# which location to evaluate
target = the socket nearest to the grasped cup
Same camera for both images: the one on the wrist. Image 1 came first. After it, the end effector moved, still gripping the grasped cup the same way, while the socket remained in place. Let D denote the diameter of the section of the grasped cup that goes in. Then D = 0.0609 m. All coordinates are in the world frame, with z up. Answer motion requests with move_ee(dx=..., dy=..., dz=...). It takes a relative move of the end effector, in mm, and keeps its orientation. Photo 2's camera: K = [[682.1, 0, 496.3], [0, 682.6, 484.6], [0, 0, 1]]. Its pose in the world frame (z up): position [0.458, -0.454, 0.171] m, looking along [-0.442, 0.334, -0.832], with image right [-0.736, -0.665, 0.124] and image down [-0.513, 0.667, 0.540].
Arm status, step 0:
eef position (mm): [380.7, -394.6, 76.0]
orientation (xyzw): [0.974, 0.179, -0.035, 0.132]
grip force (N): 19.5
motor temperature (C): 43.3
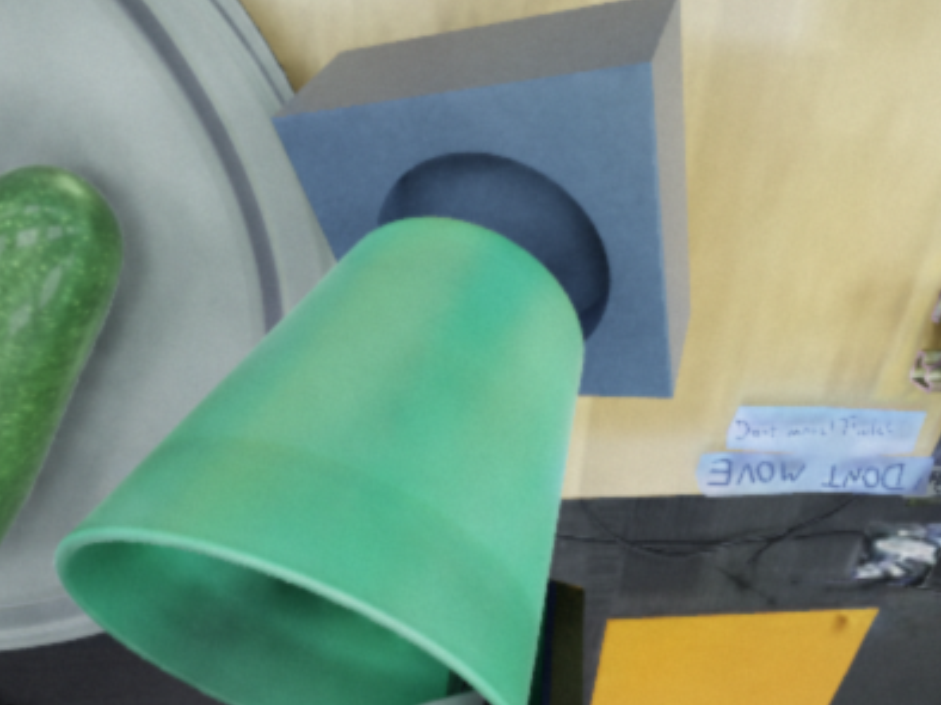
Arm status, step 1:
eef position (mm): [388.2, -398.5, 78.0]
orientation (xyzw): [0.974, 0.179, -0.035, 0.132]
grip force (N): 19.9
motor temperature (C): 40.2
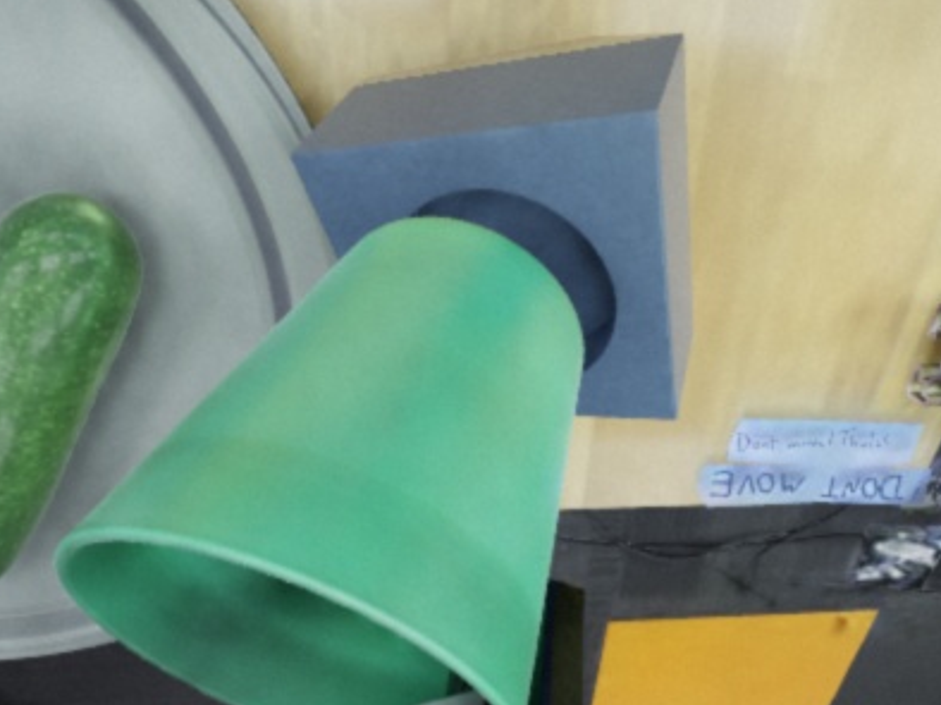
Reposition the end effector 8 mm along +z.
move_ee(dx=0.0, dy=0.0, dz=8.0)
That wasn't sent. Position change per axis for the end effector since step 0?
[7.5, -3.9, 2.0]
